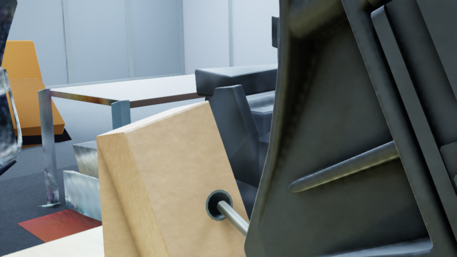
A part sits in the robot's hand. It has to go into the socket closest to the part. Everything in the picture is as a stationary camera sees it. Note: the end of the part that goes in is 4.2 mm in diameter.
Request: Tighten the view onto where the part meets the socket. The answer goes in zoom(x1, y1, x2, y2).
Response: zoom(180, 150, 280, 250)
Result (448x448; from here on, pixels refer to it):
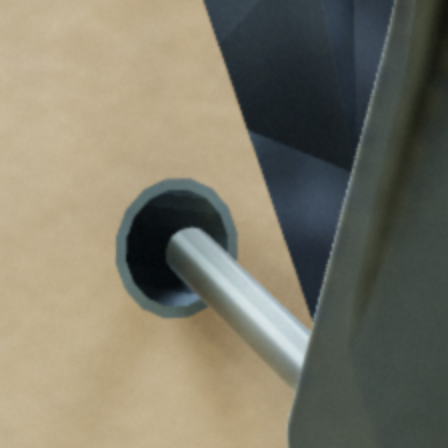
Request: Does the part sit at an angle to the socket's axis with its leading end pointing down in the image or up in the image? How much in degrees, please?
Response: 19° up
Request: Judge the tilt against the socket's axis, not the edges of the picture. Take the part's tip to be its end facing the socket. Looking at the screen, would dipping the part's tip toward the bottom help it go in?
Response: Yes
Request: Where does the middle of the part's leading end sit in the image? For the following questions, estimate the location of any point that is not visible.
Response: (183, 245)
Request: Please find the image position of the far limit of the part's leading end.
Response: (204, 248)
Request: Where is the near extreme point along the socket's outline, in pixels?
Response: (126, 240)
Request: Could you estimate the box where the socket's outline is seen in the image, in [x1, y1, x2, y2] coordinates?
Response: [126, 189, 227, 306]
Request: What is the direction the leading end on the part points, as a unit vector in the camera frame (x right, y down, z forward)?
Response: [-0.42, -0.27, 0.87]
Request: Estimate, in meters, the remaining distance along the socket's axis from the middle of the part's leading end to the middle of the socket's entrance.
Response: 0.001 m
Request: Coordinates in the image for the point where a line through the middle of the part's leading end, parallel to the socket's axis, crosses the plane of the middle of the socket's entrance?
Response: (177, 244)
